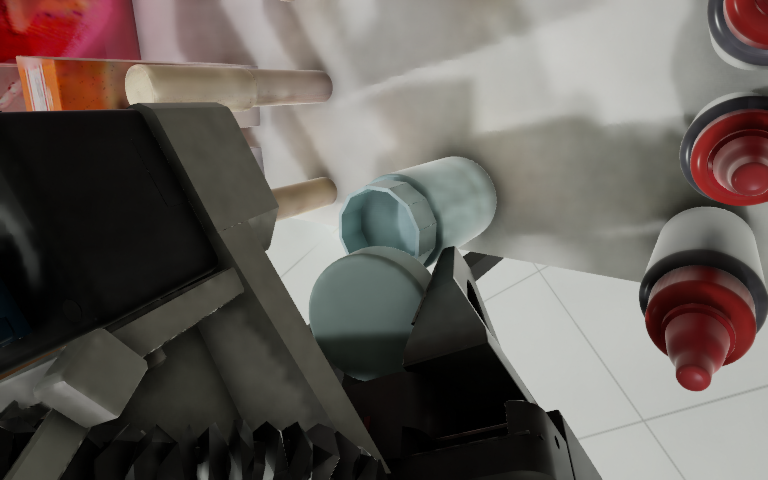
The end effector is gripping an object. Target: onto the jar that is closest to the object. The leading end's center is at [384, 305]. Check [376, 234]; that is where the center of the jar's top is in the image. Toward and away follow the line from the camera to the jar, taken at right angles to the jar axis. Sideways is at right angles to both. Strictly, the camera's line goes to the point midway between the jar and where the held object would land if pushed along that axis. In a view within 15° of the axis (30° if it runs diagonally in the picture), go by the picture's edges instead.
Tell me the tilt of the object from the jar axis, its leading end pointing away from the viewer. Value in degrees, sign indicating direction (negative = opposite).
16

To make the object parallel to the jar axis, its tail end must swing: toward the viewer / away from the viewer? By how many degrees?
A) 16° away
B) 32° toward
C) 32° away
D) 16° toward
A
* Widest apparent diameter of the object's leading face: 123 px
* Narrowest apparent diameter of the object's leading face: 110 px
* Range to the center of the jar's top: 17.5 cm
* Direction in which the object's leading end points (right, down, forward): [0.34, -0.16, 0.93]
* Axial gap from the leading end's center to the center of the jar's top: 13.5 mm
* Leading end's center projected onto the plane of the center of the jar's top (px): [404, 292]
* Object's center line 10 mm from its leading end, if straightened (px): [367, 317]
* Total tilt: 16°
